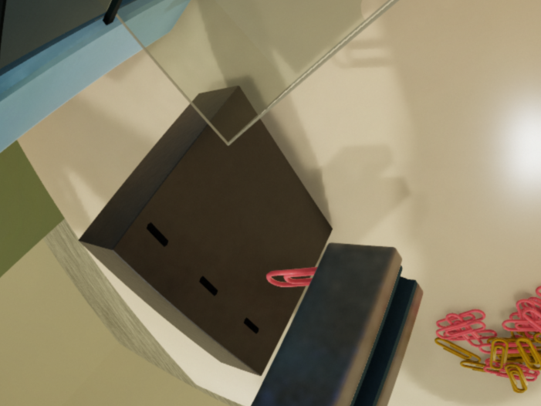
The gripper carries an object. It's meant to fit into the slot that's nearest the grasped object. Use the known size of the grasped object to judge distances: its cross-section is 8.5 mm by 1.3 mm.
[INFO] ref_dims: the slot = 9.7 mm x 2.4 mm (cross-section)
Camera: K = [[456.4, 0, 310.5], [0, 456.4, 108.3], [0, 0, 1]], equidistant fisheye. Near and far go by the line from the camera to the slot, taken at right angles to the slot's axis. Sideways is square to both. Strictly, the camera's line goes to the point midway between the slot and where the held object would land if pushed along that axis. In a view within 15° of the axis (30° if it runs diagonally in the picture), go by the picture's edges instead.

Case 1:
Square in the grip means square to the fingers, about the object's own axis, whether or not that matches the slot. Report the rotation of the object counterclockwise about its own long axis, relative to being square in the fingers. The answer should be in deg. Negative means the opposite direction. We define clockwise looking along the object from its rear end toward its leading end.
0.5
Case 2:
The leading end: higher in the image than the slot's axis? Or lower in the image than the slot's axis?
Higher
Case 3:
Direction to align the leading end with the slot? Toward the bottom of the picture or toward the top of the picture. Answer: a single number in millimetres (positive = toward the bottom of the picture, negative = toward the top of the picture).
5.8
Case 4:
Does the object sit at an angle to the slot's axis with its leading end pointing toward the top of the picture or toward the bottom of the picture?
Down
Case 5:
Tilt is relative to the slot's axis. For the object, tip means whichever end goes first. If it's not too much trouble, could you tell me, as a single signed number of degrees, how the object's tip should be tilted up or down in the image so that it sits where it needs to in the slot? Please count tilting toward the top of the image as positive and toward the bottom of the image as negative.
+11.2°
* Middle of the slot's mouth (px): [208, 286]
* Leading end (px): [268, 279]
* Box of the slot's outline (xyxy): [199, 276, 217, 295]
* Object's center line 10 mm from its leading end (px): [296, 277]
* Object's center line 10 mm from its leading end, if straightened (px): [294, 284]
